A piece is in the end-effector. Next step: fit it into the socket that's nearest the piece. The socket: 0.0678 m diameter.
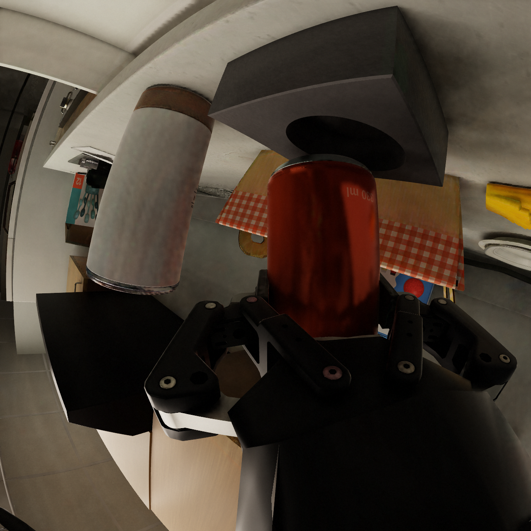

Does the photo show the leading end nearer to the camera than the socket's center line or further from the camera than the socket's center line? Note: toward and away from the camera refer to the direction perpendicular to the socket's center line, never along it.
further
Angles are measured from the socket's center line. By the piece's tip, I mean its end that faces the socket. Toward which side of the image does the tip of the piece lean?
Left
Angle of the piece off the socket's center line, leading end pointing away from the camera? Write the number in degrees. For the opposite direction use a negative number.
5
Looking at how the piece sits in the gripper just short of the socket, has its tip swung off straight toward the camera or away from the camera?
Its tip has swung 5° away from the camera.
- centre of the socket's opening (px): [345, 147]
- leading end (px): [320, 170]
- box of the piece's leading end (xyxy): [276, 152, 364, 184]
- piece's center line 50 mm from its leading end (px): [323, 251]
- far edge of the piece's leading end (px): [319, 184]
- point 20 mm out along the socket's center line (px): [337, 180]
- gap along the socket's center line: 11 mm
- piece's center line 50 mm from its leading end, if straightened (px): [300, 248]
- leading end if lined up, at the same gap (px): [341, 165]
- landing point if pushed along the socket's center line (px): [324, 154]
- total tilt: 17°
